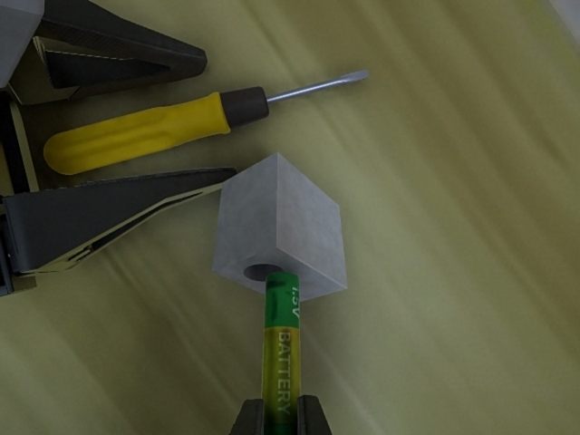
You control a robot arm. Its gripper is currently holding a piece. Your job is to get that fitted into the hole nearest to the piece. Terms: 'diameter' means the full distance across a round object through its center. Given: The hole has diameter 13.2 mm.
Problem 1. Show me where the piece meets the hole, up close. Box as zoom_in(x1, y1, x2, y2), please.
zoom_in(180, 230, 360, 410)
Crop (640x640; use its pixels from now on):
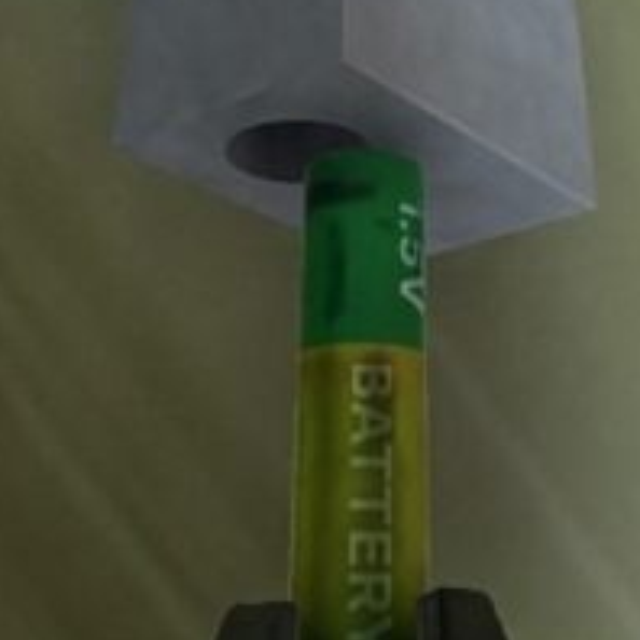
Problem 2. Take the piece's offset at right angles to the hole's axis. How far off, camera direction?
1.8 mm too close to the camera.
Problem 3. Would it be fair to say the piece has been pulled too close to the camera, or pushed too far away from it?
pulled
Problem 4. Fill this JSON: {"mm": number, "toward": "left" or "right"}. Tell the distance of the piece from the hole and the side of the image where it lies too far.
{"mm": 5.7, "toward": "right"}
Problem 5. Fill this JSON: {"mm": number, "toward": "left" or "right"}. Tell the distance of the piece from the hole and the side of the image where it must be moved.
{"mm": 5.7, "toward": "left"}
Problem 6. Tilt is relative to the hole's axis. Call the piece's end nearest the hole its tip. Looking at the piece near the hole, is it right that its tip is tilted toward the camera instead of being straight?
Yes
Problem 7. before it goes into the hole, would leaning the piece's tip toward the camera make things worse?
yes
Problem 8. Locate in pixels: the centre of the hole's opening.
(299, 153)
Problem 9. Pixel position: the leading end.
(364, 167)
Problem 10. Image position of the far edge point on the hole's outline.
(300, 183)
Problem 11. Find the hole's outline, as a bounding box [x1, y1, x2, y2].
[224, 120, 374, 183]
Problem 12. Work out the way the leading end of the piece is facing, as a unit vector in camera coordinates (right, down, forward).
[0.00, -0.87, 0.49]
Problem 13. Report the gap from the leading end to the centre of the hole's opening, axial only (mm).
2.1
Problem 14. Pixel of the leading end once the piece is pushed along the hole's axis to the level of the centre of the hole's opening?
(364, 145)
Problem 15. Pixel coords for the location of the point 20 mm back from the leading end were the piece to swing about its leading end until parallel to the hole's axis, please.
(364, 404)
